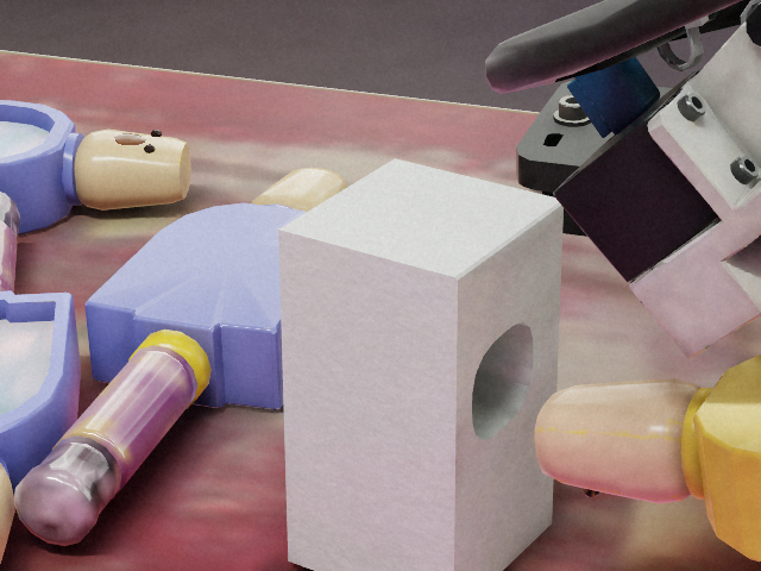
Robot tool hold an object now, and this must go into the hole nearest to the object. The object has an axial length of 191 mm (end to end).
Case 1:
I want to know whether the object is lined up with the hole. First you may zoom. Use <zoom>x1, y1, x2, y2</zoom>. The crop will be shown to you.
<zoom>301, 111, 761, 571</zoom>
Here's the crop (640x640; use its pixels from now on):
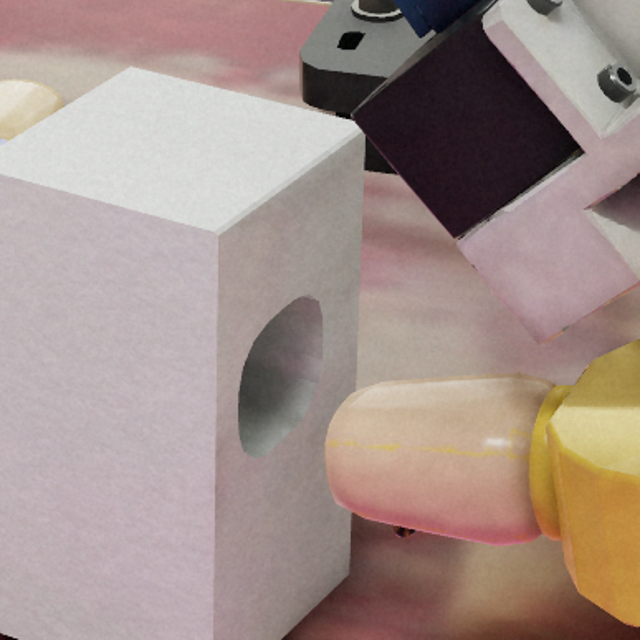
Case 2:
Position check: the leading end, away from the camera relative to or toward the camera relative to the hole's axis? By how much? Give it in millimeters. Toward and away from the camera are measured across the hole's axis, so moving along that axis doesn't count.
toward, 6.8 mm
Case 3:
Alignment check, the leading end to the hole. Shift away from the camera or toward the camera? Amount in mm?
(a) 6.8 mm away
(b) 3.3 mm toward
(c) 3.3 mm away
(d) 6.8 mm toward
a
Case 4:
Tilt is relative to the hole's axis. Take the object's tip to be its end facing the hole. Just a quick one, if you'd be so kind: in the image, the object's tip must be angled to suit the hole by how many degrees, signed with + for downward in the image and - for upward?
-12.1°
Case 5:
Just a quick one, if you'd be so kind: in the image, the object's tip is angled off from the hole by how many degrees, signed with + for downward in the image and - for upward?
+12.1°
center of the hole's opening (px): (281, 375)
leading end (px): (345, 448)
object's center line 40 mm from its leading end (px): (582, 463)
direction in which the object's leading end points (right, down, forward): [-0.87, -0.03, 0.49]
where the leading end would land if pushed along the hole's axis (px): (250, 418)
